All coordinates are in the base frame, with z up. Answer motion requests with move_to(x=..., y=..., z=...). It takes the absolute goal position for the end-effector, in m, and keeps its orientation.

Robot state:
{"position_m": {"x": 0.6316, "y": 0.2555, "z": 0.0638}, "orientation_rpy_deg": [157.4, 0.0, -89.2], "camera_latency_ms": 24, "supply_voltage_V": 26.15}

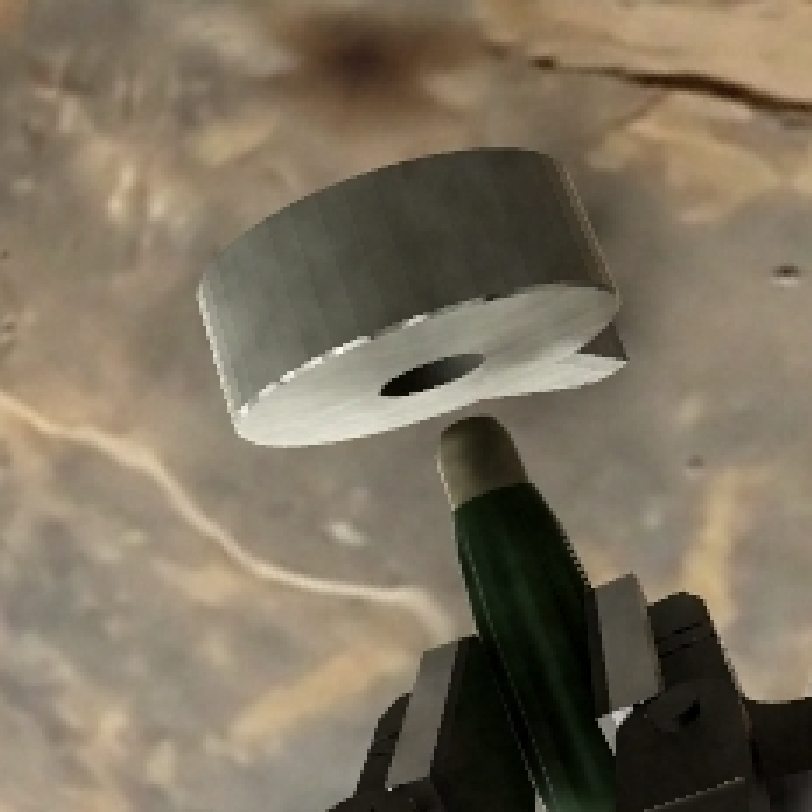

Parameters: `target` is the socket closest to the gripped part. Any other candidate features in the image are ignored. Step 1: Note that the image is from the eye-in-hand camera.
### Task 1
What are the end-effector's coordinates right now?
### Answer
{"x": 0.6316, "y": 0.2555, "z": 0.0638}
